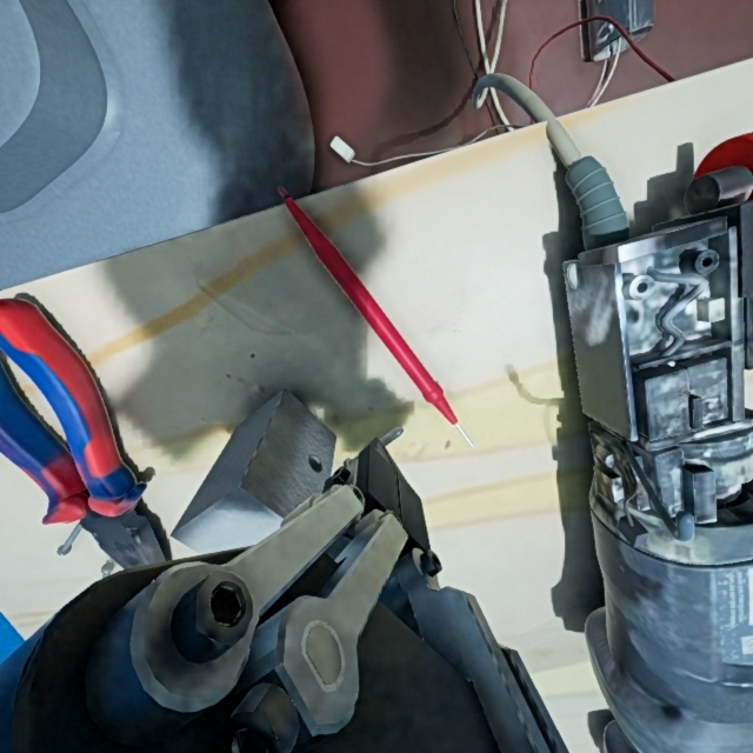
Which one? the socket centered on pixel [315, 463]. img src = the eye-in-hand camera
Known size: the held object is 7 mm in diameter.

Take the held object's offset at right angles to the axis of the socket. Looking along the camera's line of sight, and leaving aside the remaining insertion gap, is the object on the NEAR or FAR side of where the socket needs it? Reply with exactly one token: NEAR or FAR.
FAR
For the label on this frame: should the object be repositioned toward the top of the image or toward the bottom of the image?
Top
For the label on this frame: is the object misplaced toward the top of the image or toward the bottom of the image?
Bottom
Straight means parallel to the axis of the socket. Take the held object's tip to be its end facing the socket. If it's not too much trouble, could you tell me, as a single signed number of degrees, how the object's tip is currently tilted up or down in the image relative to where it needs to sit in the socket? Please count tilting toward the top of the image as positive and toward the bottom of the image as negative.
-2°
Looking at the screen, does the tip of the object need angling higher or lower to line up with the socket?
Higher
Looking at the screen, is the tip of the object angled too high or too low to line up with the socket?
Too low
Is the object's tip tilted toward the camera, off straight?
No.
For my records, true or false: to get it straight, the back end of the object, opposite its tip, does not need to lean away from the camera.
False
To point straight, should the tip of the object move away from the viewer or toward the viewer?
toward
